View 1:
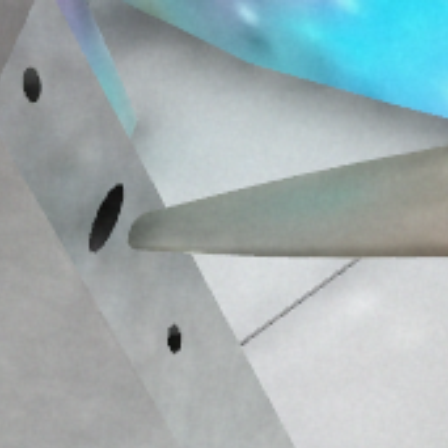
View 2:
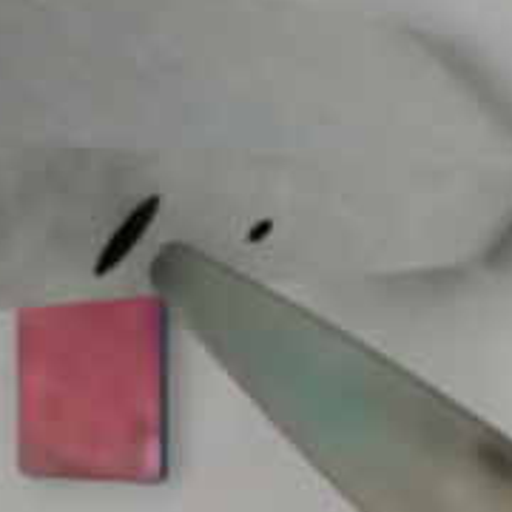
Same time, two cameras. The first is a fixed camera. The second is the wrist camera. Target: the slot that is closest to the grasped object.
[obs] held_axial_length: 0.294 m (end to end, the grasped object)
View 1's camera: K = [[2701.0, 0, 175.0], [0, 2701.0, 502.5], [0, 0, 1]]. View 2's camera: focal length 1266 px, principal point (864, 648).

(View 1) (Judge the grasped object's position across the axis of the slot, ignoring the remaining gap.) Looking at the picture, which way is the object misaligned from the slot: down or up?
Down
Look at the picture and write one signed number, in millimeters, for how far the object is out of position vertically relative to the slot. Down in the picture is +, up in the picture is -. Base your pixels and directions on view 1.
+2.1 mm
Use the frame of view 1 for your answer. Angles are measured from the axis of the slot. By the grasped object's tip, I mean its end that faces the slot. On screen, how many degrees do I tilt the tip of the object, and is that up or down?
2°, up
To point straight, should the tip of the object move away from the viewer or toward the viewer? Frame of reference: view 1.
away
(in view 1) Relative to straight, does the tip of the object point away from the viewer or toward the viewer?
toward
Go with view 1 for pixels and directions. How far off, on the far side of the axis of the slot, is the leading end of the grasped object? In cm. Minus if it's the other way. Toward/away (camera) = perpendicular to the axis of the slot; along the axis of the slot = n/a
0.12
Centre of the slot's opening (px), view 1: (106, 218)
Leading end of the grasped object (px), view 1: (131, 232)
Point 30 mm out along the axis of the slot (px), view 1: (312, 205)
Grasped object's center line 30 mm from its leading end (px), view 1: (346, 210)
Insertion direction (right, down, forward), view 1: [-0.88, 0.00, 0.47]
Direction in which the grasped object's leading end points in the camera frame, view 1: [-0.92, 0.05, 0.38]
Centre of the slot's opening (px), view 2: (127, 235)
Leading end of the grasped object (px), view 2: (158, 258)
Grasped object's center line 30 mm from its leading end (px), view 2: (361, 422)
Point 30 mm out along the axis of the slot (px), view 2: (316, 423)
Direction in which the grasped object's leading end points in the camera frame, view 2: [-0.77, -0.63, -0.10]
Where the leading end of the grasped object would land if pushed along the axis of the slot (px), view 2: (138, 239)
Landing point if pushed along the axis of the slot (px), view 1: (111, 233)
